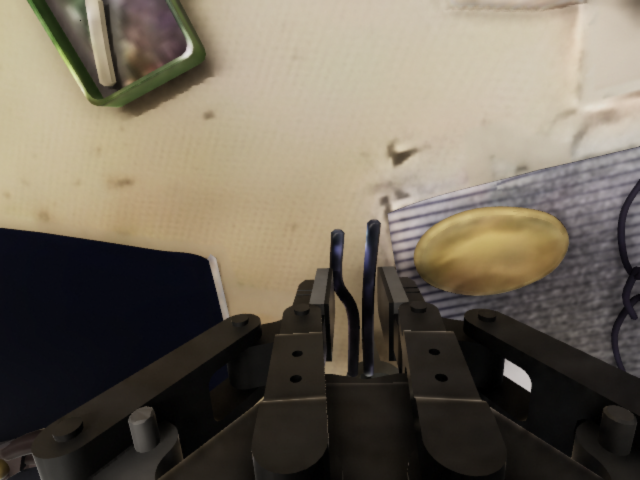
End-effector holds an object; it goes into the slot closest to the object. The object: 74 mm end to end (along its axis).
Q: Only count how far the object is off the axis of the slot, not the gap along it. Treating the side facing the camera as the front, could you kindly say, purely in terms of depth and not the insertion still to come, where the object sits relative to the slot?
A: In front of it
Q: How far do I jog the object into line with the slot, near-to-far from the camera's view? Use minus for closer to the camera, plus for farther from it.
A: +2 mm
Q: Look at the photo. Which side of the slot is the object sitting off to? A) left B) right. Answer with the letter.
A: A
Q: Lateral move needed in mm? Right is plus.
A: 6 mm
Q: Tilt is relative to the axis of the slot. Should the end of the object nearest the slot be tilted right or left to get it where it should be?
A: right
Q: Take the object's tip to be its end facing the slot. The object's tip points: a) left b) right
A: a
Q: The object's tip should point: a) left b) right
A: b
